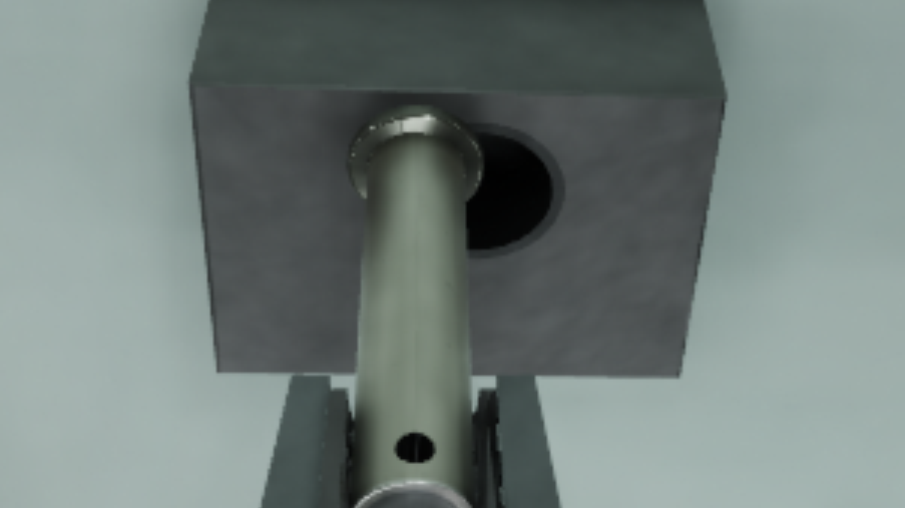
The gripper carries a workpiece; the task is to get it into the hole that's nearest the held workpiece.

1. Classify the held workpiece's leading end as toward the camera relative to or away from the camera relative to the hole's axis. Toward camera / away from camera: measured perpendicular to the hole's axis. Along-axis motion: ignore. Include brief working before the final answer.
Leading end at (416, 157), hole at (477, 193)
Gap along the axis ≈ 0.2 mm
Pushed straight in, it lands at (416, 156)
Its miss has a component of 35.6 px toward the camera
Scale that way ≈ 5.53 px/mm
Offset = 35.6 / 5.53 = 6.4 mm
Answer: toward

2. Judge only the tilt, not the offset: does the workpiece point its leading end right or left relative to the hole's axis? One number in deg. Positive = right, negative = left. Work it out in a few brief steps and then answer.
Leading end at (416, 157)
50 mm back along its center line: (413, 429)
If it were straight, that would be at (405, 431)
The difference has a component of 8.6 px right
At about 8.89 px/mm, that's 8.6 / 8.89 = 1.0 mm
Its tail end leans asin(1.0 / 50) = 1° that way, so its leading end points left
Answer: -1

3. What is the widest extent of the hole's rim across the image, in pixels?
152 px

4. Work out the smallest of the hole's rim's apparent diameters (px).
117 px

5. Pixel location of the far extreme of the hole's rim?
(475, 250)

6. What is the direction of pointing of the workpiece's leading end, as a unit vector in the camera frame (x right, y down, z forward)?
[-0.07, -0.60, 0.80]

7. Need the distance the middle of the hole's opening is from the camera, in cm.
21.5 cm

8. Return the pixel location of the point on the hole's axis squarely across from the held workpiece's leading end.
(477, 194)
